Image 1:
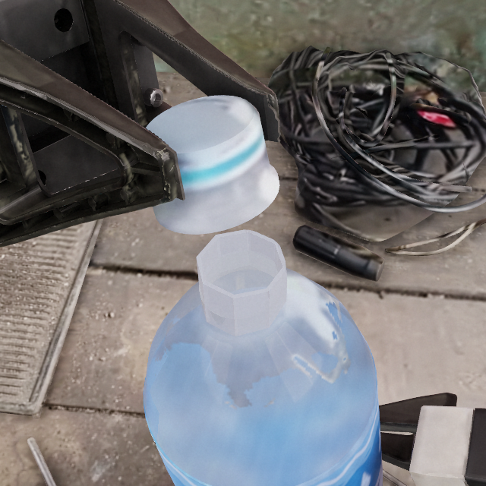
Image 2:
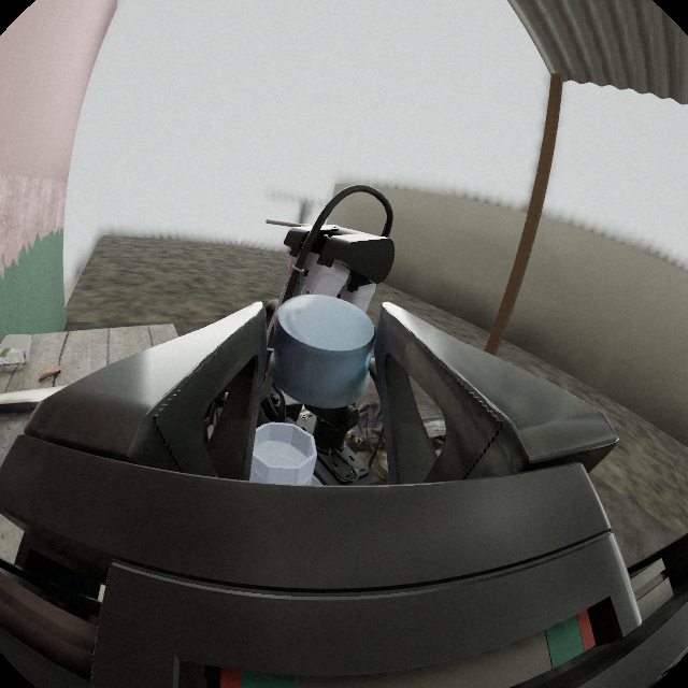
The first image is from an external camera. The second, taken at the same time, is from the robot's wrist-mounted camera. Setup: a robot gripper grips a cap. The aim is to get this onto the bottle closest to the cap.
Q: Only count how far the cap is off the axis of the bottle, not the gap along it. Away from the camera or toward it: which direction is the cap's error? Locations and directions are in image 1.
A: Toward the camera.
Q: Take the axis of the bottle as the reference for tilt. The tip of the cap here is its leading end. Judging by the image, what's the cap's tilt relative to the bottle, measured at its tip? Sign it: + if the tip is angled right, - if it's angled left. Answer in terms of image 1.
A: 10°
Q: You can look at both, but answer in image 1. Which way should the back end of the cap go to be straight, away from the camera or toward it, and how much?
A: Toward the camera, 12 degrees.
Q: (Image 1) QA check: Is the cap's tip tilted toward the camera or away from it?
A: The tip is tilted 12° toward the camera.
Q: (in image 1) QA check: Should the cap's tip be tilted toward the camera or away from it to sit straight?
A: The tip should be tilted 12° away from the camera.
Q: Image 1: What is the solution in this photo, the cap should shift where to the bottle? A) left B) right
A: B
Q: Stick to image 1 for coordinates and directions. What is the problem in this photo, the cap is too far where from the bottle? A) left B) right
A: A
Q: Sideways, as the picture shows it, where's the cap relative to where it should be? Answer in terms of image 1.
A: Too far left
